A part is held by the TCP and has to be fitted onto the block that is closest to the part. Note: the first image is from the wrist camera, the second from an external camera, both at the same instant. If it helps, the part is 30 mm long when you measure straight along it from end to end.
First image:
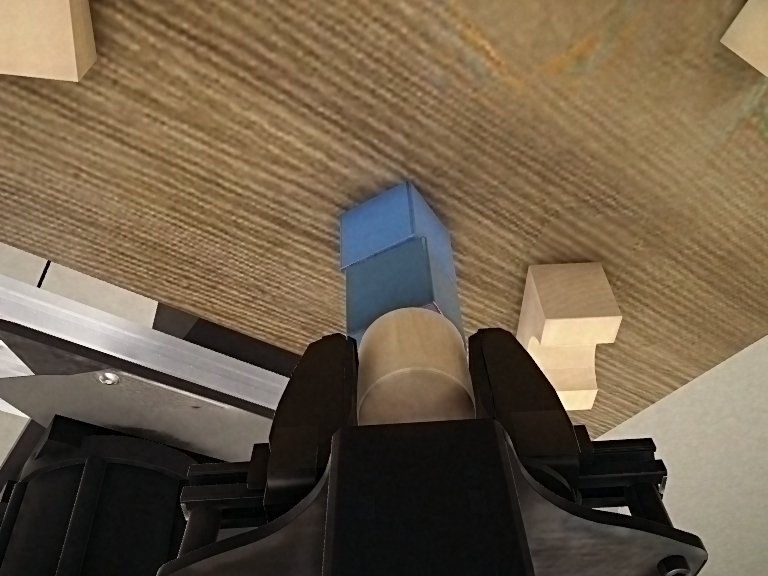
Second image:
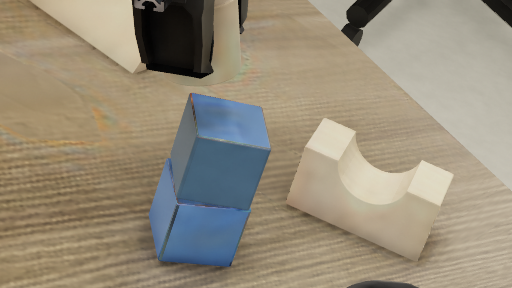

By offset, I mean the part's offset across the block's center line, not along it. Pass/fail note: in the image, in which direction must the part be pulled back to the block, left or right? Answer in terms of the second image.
Right

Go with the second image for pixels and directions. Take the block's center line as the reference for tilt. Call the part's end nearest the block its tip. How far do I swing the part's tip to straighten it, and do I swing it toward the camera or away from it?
2.0°, away from the camera

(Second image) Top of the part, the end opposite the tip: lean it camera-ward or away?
Camera-ward

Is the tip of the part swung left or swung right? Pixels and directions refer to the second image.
It's swung right.

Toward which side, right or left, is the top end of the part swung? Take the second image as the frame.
left

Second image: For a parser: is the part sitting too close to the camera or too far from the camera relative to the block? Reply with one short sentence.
It is too far from the camera.
